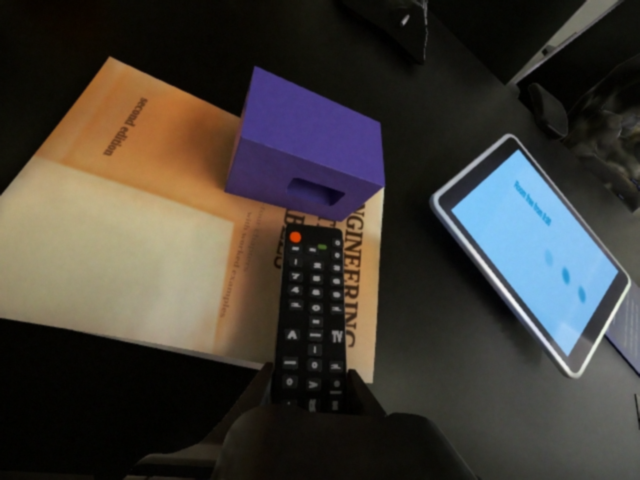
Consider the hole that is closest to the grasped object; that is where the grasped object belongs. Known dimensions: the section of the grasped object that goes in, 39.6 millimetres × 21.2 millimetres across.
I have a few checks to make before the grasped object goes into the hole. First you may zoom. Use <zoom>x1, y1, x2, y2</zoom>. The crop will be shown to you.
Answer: <zoom>180, 90, 500, 410</zoom>
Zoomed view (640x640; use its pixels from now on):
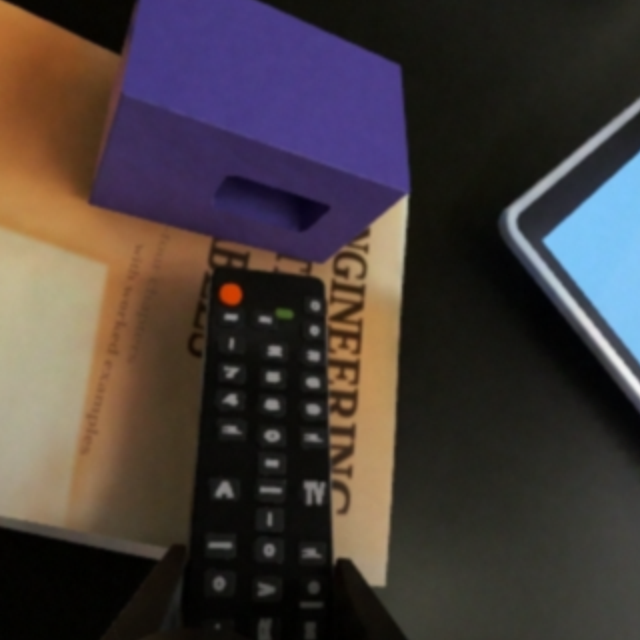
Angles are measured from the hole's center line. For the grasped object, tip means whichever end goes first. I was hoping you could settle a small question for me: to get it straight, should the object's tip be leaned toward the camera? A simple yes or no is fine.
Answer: No
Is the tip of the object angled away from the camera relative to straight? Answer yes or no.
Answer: no
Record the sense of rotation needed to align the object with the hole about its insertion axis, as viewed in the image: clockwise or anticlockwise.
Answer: clockwise
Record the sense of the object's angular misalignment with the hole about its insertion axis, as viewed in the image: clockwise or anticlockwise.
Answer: anticlockwise
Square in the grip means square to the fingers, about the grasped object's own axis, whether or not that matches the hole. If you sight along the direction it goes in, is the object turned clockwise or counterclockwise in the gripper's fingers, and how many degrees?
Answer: Clockwise, 7 degrees
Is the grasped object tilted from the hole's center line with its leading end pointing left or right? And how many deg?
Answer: 1 degree left
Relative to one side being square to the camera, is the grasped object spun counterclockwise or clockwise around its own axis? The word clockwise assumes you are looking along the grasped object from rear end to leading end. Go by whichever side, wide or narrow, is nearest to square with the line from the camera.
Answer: clockwise
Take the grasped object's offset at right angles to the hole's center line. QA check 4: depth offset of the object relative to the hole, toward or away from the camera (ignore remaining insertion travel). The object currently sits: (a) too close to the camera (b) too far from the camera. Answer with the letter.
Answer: b
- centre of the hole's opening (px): (269, 206)
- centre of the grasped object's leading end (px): (265, 280)
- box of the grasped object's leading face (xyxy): [212, 264, 320, 293]
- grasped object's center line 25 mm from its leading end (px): (262, 350)
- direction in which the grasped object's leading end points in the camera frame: [0.02, -0.94, 0.35]
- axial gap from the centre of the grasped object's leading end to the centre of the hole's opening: 28.6 mm
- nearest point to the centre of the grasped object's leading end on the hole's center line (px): (266, 276)
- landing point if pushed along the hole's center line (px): (268, 211)
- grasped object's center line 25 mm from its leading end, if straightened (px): (262, 348)
